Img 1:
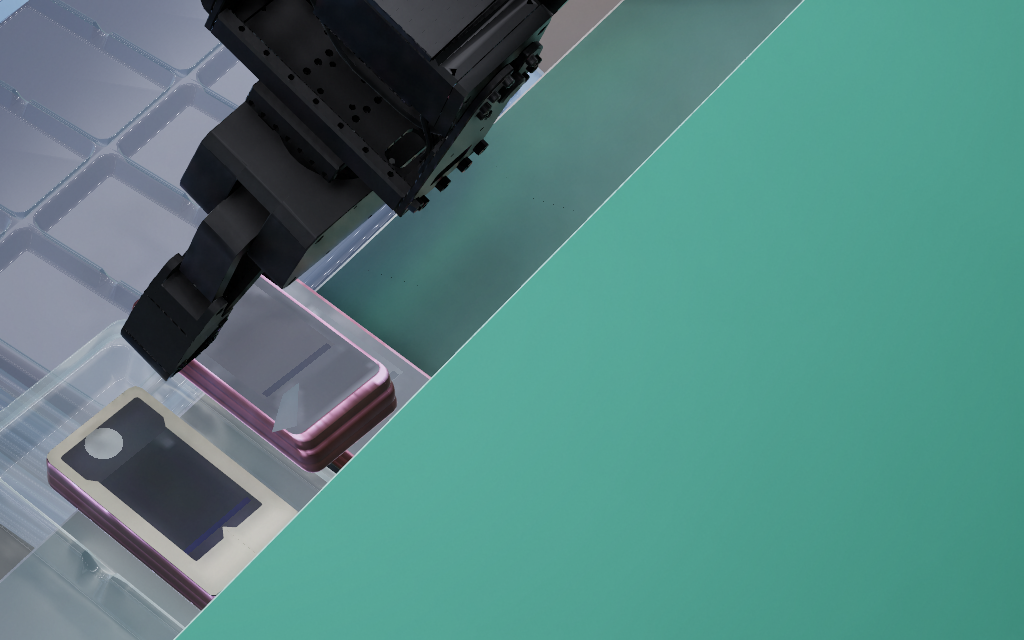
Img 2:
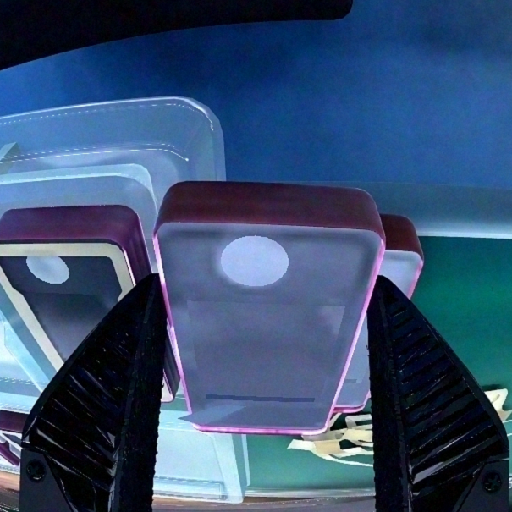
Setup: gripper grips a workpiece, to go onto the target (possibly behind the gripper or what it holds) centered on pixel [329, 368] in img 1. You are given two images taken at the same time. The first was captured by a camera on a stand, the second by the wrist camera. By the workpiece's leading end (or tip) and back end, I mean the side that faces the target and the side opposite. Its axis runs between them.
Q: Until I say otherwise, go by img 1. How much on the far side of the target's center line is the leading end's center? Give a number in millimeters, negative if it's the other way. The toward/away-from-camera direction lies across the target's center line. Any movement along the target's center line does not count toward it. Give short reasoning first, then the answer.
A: Img 1: leading end at (264, 369), target at (329, 368)
Img 2: leading end at (263, 325), target at (319, 351)
Let g be the gap along the axis, d the offset away from img 1's camera, and s the offset to the right in img 1
s ≈ -26.7 mm
In img 1 it looks -1.5 mm out along the axis: 0.61 g + 0.8 d + 0.02 s = -1.5
In img 2 it looks -9.3 mm out along the axis: 0.83 g - 0.31 d + 0.46 s = -9.3
Solving: g = 2.4 mm, d = -3.1 mm
=> -3.1
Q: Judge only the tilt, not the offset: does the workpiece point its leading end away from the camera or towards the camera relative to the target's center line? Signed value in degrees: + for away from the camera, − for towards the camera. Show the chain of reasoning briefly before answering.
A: If it were straight, the workpiece would be seen about 37° from end-on
It's seen about 39° from end-on
Its back end leans 39 - 37 = 2° away from the camera, so its leading end points towards the camera
=> -2
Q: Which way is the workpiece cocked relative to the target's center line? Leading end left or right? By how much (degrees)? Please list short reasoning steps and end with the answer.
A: Leading end at (264, 369)
10 mm back along its center line: (264, 353)
If it were straight, that would be at (264, 354)
The difference has a component of 0.4 px left
At about 2.47 px/mm, that's 0.4 / 2.47 = 0.2 mm
Its back end leans asin(0.2 / 10) = 1° that way, so its leading end points right
=> 1° right
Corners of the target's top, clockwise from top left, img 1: (197, 335), (288, 265), (463, 402), (373, 477)
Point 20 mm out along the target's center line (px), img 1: (330, 338)
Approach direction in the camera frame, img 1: [-0.08, 0.62, 0.78]
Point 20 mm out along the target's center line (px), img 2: (322, 400)
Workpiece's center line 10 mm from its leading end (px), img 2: (263, 350)
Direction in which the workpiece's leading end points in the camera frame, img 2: [0.02, -0.74, 0.68]
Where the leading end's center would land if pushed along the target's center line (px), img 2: (264, 319)
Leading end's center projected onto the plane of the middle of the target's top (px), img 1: (264, 373)
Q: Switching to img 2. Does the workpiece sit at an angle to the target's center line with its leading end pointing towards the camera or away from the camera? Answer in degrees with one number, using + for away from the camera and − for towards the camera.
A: 2
